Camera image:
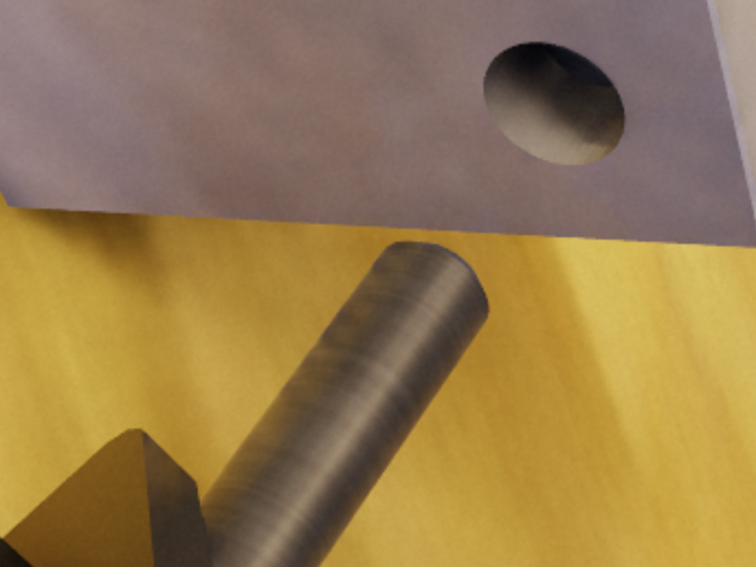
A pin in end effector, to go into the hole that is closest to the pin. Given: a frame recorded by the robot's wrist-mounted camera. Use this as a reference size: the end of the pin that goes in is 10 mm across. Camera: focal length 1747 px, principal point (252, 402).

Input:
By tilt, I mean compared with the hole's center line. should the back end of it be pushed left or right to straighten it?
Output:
right
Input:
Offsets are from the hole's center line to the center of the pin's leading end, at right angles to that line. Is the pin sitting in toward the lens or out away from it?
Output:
out
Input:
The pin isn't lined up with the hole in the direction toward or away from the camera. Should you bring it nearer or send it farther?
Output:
Nearer
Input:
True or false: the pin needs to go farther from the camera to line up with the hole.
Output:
False
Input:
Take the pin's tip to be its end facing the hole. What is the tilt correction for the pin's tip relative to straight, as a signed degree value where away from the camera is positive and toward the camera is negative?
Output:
+4.6°
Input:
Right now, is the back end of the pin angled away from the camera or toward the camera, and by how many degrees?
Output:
Away from the camera, 4.6 degrees
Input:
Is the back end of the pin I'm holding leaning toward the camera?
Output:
No.
